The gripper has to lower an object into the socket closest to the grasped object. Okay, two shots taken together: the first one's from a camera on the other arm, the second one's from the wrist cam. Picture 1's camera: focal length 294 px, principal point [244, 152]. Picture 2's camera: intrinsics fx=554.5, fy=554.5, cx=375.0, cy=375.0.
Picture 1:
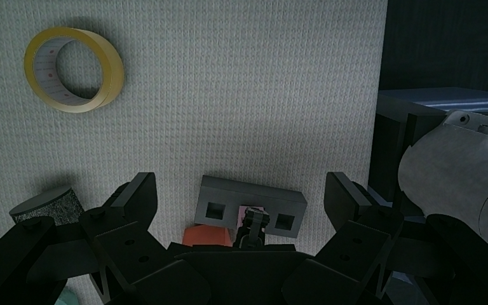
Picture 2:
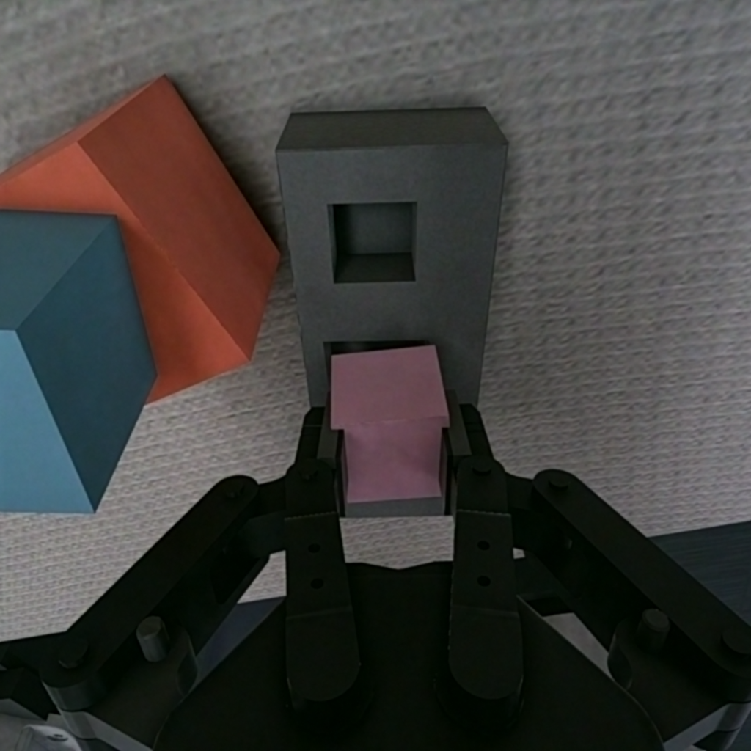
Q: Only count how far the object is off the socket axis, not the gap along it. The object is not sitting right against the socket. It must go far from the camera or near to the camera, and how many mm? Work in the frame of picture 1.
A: Far from the camera, by 5.0 mm.

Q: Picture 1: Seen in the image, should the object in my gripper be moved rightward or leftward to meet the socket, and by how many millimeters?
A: Rightward, 1.1 mm

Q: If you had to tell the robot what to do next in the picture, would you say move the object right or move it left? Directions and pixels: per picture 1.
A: I'd say move it right.

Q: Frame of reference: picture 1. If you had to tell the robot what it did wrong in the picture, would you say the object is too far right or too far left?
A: I'd say it's too far left.

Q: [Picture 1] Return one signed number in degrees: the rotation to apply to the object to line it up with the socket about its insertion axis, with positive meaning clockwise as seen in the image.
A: 6

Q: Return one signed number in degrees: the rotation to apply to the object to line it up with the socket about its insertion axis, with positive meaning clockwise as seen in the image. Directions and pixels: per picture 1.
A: 6

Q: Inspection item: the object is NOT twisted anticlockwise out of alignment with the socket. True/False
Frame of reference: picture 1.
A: False
